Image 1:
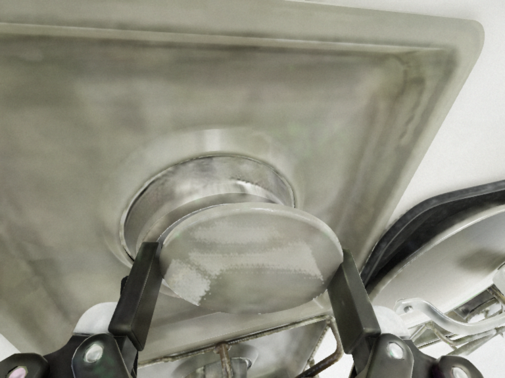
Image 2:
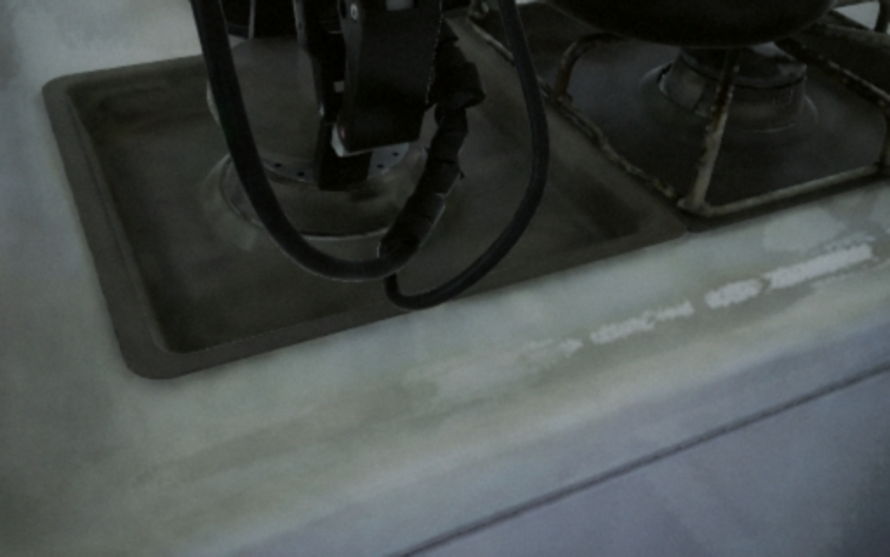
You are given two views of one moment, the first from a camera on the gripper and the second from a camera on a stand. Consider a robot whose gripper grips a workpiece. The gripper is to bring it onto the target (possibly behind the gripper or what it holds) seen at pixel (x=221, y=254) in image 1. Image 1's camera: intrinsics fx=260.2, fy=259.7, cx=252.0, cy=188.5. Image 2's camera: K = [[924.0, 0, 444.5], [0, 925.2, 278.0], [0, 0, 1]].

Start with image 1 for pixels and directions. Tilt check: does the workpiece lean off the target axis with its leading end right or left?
right

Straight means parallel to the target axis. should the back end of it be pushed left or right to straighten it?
right

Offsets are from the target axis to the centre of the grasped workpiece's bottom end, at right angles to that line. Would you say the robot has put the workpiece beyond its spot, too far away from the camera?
No

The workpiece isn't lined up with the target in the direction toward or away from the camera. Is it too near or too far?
Too near

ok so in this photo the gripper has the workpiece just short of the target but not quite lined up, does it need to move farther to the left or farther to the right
farther to the left
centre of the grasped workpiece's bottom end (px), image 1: (251, 265)
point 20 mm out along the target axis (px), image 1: (230, 289)
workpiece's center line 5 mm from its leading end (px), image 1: (251, 274)
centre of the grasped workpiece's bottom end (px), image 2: (305, 100)
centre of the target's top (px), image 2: (331, 139)
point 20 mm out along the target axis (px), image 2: (330, 98)
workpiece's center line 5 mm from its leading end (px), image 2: (306, 91)
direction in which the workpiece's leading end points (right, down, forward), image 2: [-0.21, 0.61, 0.76]
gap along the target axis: 15 mm
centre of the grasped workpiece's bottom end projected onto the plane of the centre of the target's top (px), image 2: (306, 130)
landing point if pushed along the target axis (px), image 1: (243, 241)
